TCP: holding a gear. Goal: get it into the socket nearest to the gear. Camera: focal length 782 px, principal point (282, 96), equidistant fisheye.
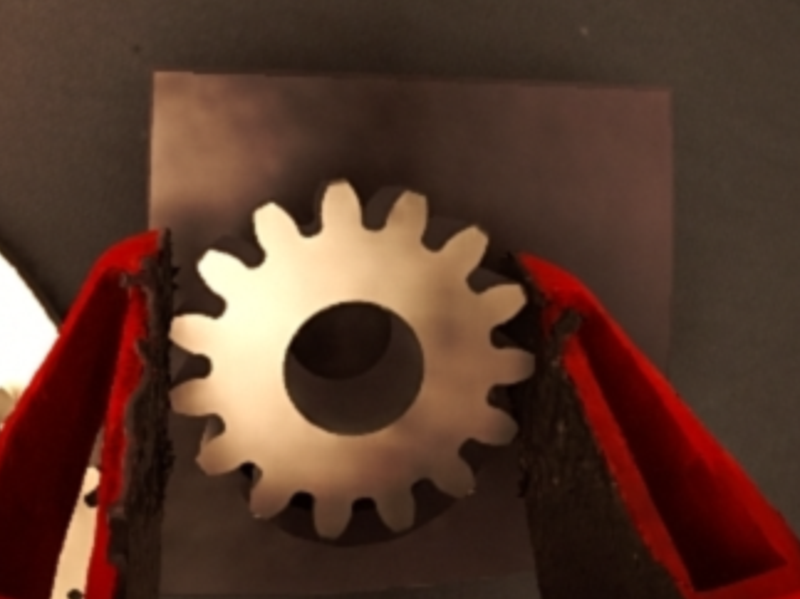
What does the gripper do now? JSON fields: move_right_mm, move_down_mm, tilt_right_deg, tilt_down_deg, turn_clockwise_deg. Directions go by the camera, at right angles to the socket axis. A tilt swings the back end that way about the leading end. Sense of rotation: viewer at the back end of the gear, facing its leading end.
{"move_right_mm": 6.5, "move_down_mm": 18.1, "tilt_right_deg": 6, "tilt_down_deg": -1, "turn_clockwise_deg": 0}
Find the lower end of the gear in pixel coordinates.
(338, 328)
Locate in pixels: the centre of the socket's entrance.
(362, 421)
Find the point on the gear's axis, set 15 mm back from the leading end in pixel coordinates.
(347, 350)
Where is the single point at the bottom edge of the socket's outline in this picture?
(359, 547)
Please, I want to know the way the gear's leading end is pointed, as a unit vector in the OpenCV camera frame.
[0.01, 0.11, 0.99]
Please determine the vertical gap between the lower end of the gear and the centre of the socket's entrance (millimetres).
14 mm
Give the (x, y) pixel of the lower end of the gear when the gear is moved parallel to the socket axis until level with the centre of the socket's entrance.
(323, 315)
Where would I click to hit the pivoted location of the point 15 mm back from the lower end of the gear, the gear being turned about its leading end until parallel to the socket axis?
(360, 347)
